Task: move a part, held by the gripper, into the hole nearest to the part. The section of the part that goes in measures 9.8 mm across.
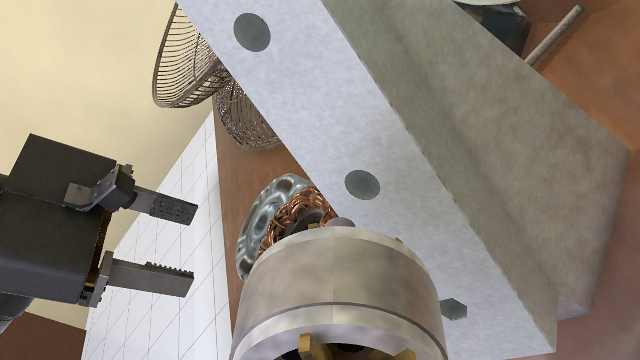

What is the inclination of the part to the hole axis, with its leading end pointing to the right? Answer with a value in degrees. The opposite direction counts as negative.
-16.7
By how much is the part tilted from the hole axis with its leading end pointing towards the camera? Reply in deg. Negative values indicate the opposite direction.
-6.1
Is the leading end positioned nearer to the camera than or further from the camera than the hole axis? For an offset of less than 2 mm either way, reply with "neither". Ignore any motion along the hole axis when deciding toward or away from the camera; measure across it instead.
nearer
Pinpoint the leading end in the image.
[340, 229]
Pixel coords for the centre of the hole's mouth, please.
[362, 185]
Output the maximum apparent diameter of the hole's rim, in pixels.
37
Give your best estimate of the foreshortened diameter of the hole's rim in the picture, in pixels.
28
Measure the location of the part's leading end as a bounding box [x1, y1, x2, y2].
[324, 216, 356, 241]
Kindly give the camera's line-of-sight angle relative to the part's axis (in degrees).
41.9
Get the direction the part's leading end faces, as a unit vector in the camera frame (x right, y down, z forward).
[0.04, -0.60, 0.80]
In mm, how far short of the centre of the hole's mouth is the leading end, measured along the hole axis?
26.9 mm
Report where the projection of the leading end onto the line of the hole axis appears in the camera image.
[337, 235]
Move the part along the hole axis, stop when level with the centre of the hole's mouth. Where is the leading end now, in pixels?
[364, 179]
